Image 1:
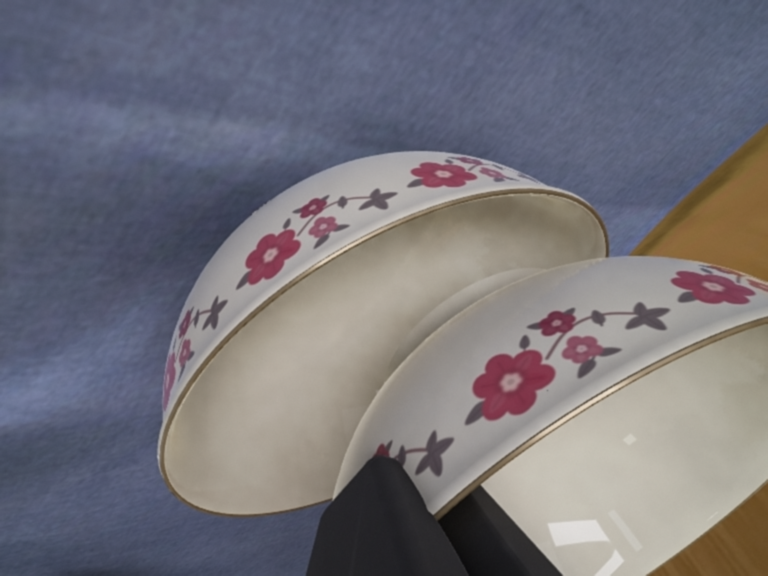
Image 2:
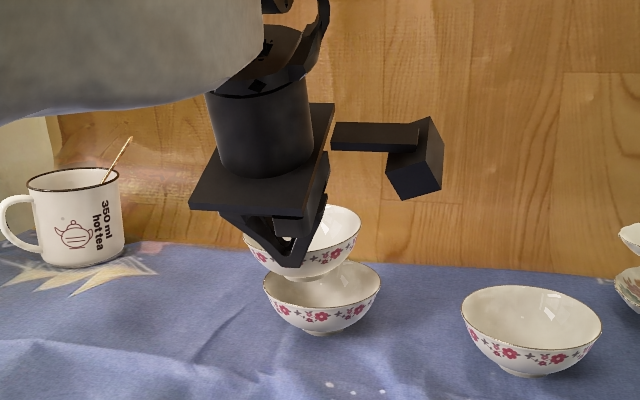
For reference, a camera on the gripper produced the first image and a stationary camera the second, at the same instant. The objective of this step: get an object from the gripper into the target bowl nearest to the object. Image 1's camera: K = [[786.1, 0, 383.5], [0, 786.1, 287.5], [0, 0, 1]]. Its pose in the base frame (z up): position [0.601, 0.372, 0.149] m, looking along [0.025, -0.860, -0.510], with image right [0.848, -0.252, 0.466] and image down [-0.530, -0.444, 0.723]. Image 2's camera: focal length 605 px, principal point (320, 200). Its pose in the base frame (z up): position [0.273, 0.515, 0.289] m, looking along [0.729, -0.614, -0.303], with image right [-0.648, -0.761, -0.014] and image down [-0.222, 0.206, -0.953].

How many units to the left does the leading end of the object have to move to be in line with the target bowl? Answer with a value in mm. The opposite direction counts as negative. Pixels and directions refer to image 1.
14.6

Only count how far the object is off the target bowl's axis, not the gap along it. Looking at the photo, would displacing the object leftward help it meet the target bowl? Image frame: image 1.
Yes

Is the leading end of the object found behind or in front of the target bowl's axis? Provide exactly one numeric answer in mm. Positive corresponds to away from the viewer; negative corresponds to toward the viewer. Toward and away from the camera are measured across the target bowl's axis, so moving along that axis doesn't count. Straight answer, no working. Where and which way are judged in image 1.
-2.4

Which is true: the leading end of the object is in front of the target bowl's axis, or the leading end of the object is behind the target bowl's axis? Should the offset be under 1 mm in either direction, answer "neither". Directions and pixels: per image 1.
in front

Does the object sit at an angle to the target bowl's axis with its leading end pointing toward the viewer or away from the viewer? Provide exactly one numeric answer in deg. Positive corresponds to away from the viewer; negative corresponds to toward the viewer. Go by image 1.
6

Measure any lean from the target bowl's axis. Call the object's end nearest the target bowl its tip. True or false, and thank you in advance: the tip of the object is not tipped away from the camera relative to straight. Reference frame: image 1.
False

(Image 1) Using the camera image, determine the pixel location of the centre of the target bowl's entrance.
(402, 376)

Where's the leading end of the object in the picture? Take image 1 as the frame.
(479, 347)

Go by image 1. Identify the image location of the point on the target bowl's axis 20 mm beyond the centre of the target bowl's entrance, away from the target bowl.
(458, 467)

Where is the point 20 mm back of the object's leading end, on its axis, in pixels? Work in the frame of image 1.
(541, 435)

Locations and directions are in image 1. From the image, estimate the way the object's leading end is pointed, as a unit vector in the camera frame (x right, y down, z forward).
[-0.44, -0.67, 0.60]

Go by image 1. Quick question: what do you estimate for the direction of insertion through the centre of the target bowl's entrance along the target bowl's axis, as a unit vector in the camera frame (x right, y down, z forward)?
[-0.47, -0.72, 0.51]

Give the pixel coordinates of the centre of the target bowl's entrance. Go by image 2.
(321, 280)

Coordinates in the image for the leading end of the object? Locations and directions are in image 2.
(307, 270)

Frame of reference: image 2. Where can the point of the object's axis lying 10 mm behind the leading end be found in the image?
(305, 258)

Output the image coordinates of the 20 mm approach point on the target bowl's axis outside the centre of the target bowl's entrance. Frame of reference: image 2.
(321, 256)

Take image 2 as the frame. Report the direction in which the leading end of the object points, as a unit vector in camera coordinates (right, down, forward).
[0.09, 0.93, 0.36]

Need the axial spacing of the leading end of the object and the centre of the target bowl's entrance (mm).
4.6

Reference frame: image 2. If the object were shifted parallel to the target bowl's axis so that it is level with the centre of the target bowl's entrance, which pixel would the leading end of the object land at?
(307, 275)

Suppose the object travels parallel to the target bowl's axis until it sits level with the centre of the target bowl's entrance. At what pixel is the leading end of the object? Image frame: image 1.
(466, 328)

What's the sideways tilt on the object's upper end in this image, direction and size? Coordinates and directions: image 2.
Left, 5°

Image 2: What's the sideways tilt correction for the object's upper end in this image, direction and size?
Right, 5°

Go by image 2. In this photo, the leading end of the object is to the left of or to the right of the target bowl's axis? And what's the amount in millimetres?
11.5 mm left
